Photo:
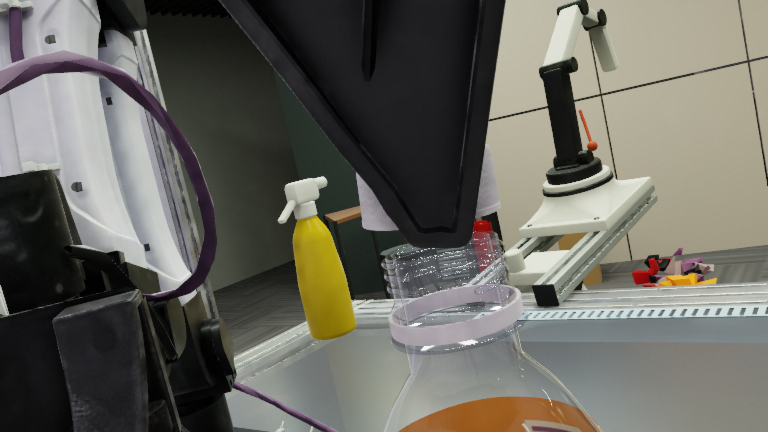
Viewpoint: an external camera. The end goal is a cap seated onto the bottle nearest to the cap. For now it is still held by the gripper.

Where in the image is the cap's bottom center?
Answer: (431, 216)
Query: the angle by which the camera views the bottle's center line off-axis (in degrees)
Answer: 80°
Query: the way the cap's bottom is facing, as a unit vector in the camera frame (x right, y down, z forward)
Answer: [0.15, 0.98, 0.12]
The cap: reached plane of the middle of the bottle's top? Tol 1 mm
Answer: No
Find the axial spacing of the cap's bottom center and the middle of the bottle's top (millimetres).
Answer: 6.6 mm
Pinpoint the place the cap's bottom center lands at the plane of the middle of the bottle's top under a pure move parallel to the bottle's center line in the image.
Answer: (437, 245)
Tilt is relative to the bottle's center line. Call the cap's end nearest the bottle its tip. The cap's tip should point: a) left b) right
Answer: b
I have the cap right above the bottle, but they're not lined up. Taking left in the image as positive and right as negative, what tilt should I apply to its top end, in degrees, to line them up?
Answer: 4°
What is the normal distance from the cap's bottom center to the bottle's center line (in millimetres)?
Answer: 0.2 mm
